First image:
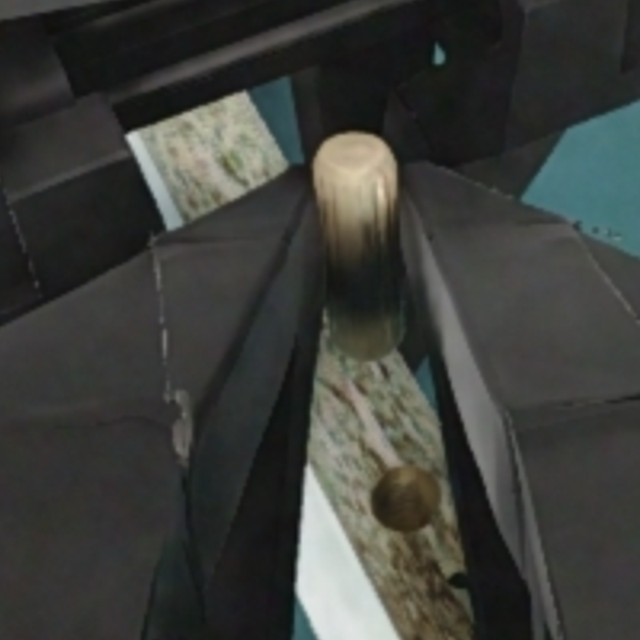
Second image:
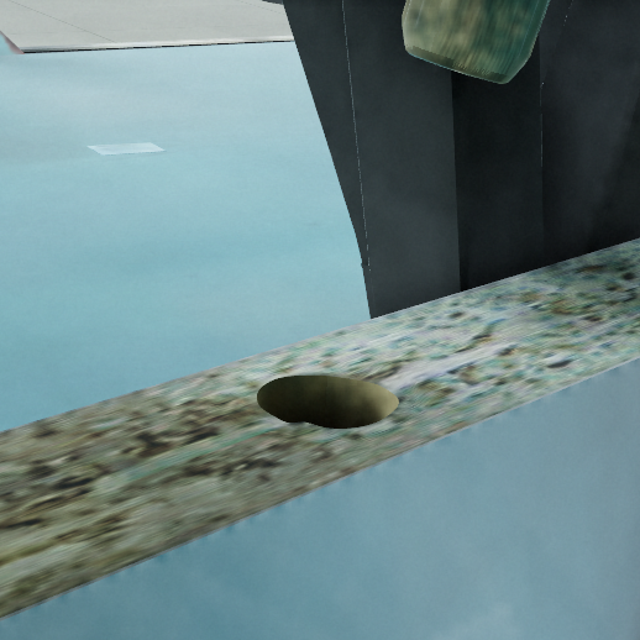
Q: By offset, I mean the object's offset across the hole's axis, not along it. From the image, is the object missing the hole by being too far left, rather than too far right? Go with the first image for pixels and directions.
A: Yes
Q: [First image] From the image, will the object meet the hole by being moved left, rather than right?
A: No
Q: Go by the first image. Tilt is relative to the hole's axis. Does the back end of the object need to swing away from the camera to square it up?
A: No
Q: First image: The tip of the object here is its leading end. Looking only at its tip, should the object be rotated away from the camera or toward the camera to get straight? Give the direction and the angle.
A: Away from the camera, 14°
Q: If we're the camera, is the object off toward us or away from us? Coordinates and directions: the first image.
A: away from us
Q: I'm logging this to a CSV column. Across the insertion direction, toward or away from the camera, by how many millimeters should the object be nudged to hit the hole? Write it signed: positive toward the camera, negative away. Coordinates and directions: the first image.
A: 8
